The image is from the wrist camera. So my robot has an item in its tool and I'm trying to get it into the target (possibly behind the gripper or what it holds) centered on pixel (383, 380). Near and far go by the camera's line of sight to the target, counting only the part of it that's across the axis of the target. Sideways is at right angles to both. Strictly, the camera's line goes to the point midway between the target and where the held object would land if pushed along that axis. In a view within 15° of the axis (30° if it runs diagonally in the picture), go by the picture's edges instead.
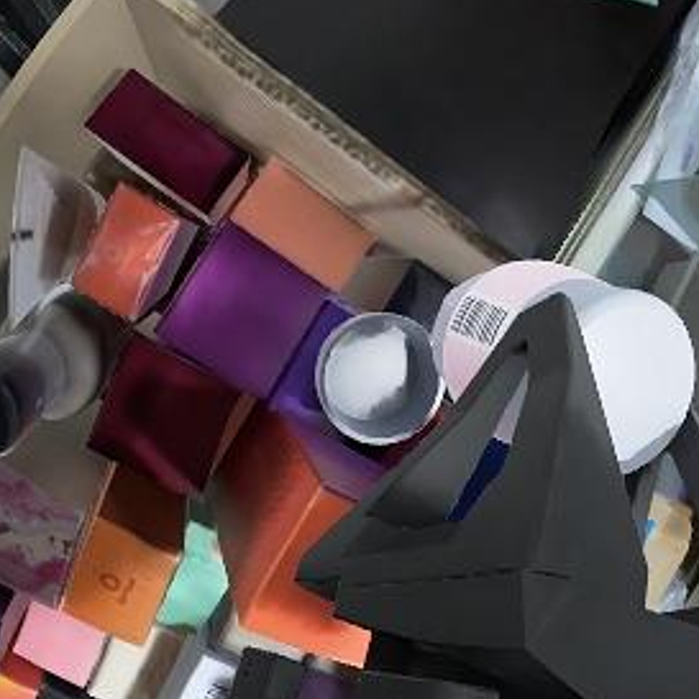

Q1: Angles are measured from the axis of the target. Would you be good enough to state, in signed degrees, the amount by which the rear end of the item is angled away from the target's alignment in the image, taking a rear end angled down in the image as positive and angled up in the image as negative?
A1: +3°
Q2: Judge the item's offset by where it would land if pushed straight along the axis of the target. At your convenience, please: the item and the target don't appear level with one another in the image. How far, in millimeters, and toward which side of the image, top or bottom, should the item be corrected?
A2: Toward the bottom, 31.8 mm
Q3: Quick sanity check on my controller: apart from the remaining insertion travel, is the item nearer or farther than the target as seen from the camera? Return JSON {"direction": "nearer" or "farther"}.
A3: {"direction": "farther"}
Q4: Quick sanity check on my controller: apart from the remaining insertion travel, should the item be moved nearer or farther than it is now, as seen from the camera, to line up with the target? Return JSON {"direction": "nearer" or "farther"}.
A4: {"direction": "nearer"}
